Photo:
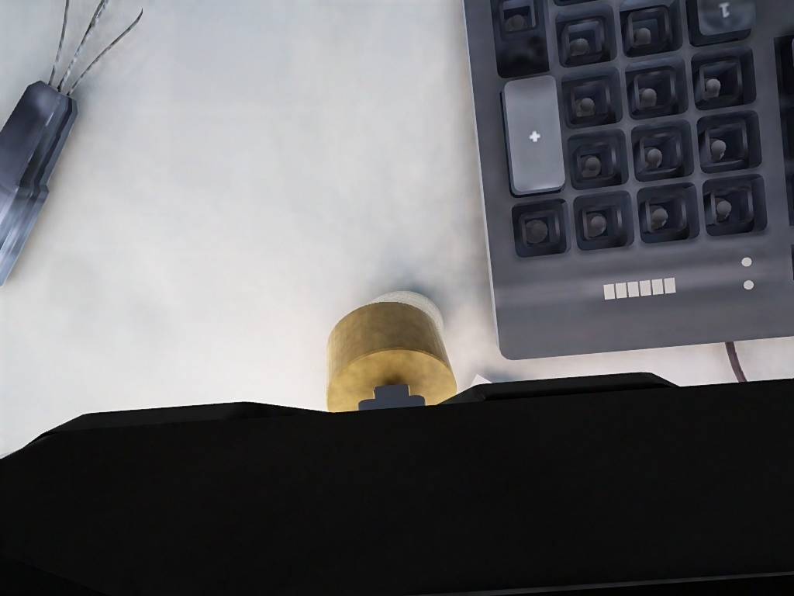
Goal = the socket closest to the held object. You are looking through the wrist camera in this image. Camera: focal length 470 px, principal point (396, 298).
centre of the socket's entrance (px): (392, 399)
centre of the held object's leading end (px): (392, 395)
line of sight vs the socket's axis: 46 degrees
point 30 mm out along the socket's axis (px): (409, 502)
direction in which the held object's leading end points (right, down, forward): [-0.05, -0.68, 0.73]
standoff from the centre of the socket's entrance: 1.7 mm
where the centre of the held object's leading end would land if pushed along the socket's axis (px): (391, 390)
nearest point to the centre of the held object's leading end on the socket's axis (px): (393, 404)

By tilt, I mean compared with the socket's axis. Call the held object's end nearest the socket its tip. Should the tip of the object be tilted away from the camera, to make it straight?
Yes

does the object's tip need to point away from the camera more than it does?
yes

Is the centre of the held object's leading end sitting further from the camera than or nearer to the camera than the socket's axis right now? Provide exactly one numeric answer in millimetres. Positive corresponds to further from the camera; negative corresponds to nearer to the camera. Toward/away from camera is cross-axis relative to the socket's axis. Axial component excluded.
-3.5

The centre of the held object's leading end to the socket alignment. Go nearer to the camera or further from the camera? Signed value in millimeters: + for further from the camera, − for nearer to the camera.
+3.5

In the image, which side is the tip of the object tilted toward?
Right

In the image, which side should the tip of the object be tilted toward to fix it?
Left
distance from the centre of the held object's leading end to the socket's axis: 3.5 mm
